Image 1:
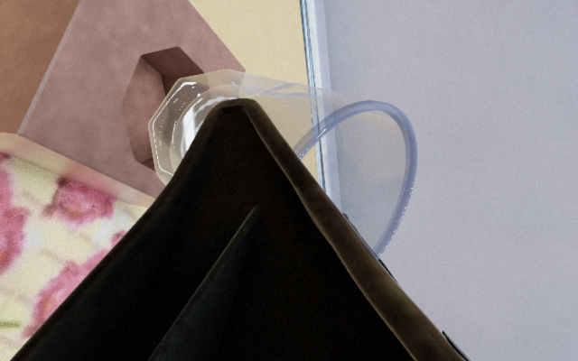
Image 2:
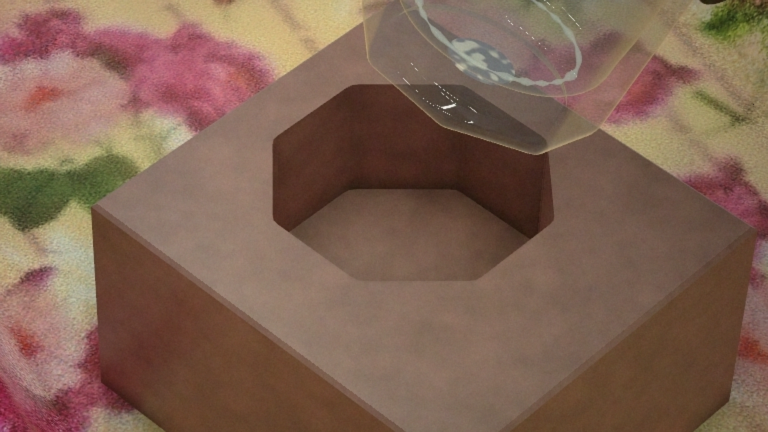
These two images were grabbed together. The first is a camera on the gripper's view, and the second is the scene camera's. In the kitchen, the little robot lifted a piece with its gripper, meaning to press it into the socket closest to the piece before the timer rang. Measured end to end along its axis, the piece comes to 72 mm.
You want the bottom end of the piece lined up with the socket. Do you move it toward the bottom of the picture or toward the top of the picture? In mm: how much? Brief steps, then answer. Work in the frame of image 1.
Leading end at (206, 131), socket at (174, 113)
Gap along the axis ≈ 25.0 mm
Pushed straight in, it lands at (157, 127)
Its miss has a component of 15.1 px toward the bottom of the picture
Scale that way ≈ 2.41 px/mm
Offset = 15.1 / 2.41 = 6.3 mm
So: 6.3 mm up
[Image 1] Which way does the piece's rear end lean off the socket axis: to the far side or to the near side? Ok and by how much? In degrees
18 degrees to the near side
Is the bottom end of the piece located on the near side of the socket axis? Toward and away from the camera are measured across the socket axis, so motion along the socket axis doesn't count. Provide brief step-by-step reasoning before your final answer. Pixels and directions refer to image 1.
Image 1: leading end at (206, 131), socket at (174, 113)
Image 2: leading end at (475, 71), socket at (411, 179)
Let g be the gap along the axis, d the offset away from image 1's camera, and s the offset downward in image 1
s ≈ 6.3 mm
In image 1 it looks 12.0 mm out along the axis: 0.73 g + 0.68 d - 0.02 s = 12.0
In image 2 it looks 10.7 mm across the axis (right is positive): -0.96 d + 0.28 s = 10.7
Solving: g = 25.3 mm, d = -9.3 mm
So: Yes
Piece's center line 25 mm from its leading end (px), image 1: (244, 155)
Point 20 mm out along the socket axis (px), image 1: (211, 116)
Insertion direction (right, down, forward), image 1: [-0.89, -0.12, 0.45]
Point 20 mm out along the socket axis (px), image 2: (415, 101)
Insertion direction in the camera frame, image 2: [-0.03, 0.70, 0.71]
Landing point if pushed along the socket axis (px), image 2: (469, 169)
